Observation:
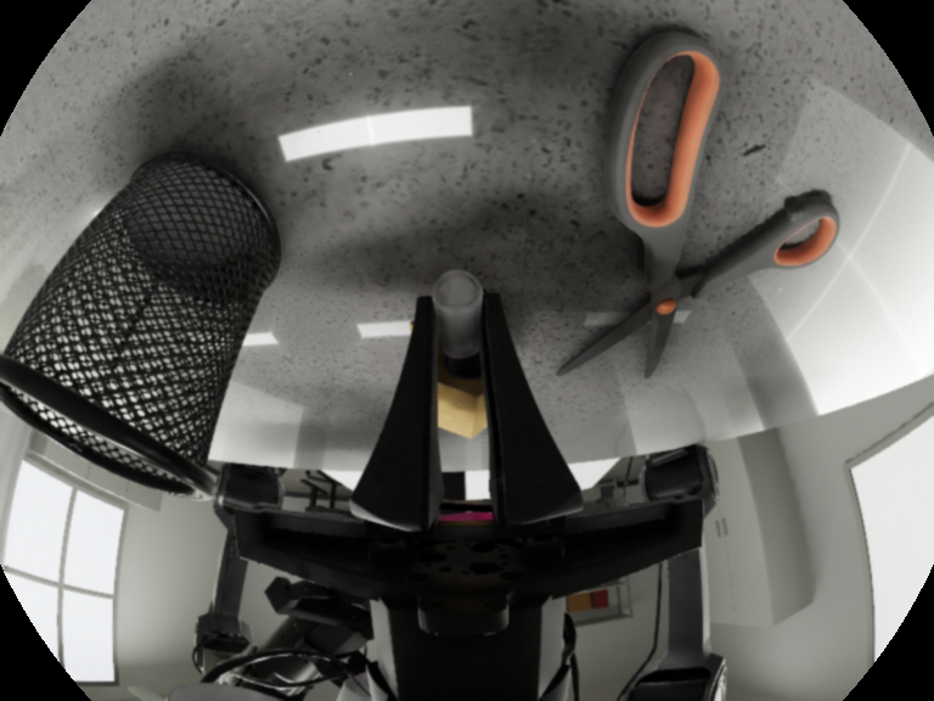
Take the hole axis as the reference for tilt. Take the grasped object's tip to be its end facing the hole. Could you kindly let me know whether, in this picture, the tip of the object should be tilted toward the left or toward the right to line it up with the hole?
The tip should be tilted toward the left.
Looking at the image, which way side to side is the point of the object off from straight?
Right
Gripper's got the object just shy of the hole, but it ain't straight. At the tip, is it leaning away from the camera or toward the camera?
Away
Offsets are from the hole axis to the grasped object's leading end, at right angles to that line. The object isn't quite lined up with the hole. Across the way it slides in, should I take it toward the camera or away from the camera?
toward
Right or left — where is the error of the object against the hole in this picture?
Left
